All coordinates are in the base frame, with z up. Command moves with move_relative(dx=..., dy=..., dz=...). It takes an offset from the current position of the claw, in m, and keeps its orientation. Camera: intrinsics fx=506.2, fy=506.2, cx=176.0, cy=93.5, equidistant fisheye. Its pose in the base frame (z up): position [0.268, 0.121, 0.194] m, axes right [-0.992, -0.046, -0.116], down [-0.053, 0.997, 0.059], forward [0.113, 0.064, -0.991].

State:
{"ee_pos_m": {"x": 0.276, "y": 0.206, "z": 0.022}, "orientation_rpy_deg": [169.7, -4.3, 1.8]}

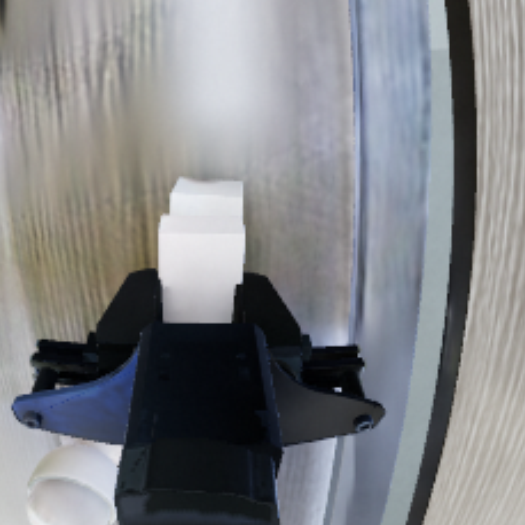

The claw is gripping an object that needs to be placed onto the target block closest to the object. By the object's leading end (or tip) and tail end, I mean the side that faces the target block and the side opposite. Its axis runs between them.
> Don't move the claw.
move_relative(dx=0.000, dy=0.000, dz=0.000)
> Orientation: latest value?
[169.7, -4.3, 1.8]
